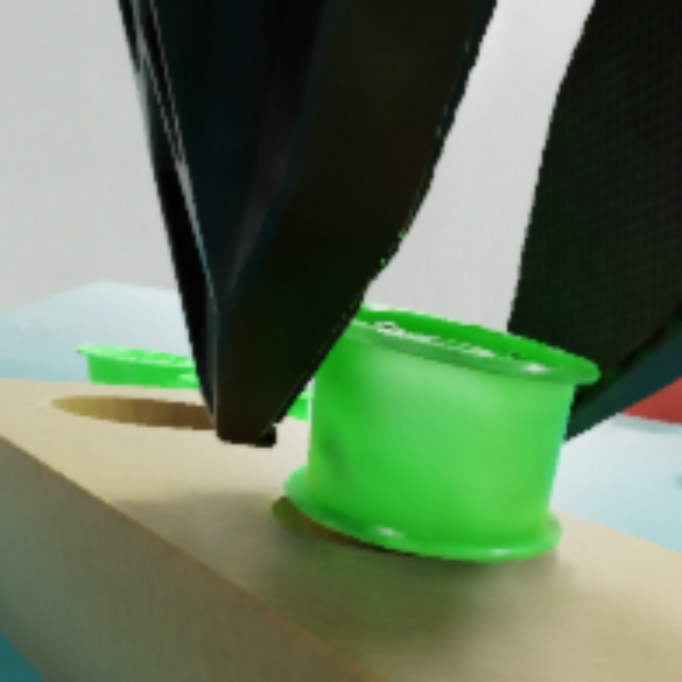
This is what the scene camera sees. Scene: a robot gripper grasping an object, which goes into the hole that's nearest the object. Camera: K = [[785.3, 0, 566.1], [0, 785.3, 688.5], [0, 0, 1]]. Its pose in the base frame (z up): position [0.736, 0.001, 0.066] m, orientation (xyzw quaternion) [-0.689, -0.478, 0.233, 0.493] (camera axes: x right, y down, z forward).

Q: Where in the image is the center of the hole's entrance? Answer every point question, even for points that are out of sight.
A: (417, 518)
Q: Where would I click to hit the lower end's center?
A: (428, 509)
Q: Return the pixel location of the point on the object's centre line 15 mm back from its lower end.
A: (451, 345)
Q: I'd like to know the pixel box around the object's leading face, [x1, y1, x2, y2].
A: [284, 467, 561, 563]
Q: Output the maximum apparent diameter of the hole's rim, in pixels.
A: 283 px
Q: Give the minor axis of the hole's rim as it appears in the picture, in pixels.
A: 65 px
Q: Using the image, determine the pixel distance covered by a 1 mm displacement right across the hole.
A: 10.3
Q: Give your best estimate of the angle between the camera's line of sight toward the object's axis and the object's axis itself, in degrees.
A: 73 degrees
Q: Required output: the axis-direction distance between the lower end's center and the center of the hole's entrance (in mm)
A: 1.4 mm
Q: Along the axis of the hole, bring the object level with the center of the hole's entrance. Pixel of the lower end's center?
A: (427, 523)
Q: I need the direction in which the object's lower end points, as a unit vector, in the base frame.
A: [-0.09, -0.04, -1.00]
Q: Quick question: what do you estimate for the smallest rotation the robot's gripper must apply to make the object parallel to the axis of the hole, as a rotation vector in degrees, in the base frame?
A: [2, -5, 0]
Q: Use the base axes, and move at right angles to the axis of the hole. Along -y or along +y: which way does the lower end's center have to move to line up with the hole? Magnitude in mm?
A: -y, 0.5 mm
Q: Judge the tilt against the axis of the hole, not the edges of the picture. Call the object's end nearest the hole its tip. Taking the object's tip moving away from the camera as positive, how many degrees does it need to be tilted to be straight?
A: -4°
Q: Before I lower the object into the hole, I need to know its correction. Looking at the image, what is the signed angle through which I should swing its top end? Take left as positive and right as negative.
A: 3°
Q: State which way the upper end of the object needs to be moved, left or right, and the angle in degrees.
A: Left, 3 degrees
